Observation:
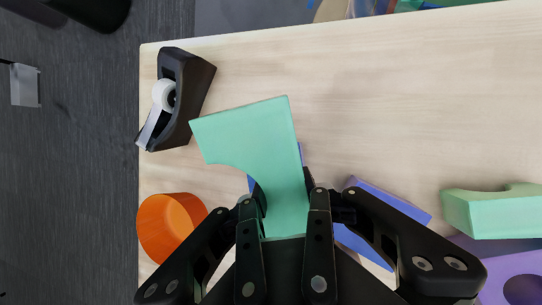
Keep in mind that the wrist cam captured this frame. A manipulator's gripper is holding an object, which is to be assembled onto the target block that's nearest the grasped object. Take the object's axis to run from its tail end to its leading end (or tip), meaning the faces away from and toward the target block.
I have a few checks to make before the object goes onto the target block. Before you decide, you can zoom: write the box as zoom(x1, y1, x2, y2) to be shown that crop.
zoom(150, 55, 400, 305)
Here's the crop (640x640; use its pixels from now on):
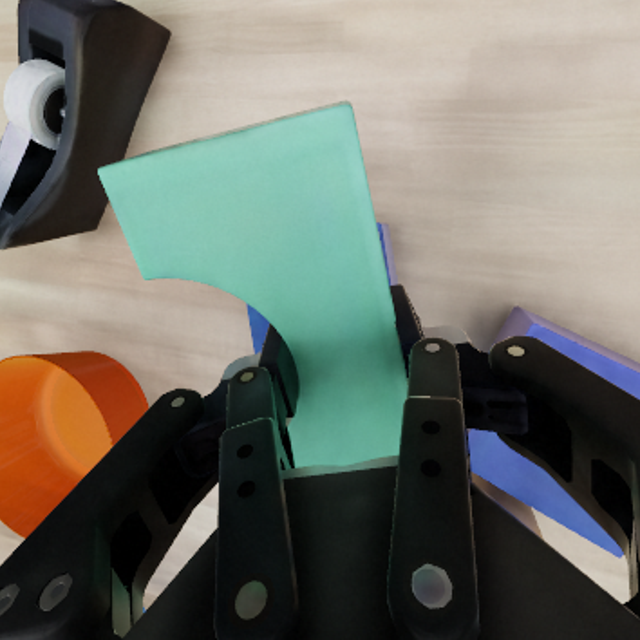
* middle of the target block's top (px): (316,308)
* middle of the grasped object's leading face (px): (300,308)
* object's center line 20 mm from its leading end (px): (295,335)
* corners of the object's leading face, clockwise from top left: (150,150), (351,98), (418,434), (265,453)
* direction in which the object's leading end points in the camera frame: [0.07, -0.36, 0.93]
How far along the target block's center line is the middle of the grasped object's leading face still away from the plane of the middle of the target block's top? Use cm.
Unclear from this far: roughly 2.5 to 4.7 cm. A closer look would settle it.
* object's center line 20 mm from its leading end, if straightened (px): (283,319)
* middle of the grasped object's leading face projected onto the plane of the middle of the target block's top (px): (320,295)
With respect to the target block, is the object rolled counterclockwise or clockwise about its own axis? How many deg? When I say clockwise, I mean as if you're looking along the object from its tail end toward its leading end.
1 deg counterclockwise
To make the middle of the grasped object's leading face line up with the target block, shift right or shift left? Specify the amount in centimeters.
0.2 cm left
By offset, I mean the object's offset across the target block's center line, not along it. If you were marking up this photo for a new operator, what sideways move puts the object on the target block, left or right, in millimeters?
Left, 2 mm
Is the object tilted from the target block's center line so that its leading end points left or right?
left
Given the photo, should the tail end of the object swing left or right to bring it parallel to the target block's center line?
left
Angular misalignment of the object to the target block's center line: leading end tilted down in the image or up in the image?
up
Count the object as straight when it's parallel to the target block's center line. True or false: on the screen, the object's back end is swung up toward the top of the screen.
False
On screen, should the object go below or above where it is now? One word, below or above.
below
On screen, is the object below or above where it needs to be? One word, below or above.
above
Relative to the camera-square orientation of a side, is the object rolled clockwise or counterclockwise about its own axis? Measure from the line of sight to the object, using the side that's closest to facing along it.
counterclockwise
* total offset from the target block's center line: 0.7 cm
